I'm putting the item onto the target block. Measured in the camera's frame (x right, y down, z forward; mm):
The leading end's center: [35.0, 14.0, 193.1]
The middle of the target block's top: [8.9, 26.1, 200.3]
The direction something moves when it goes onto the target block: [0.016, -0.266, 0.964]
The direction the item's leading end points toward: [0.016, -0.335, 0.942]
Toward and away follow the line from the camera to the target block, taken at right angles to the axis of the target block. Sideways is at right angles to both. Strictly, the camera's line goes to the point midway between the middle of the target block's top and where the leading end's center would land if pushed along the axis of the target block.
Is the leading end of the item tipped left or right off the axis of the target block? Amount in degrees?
Right, 1.1°

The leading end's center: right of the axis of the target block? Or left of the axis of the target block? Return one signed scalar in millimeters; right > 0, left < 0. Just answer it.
28.7

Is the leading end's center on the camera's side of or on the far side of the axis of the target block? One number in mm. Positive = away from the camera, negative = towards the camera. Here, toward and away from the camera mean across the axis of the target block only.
-6.4

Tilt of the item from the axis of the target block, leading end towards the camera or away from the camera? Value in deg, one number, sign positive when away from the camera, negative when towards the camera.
-4.0
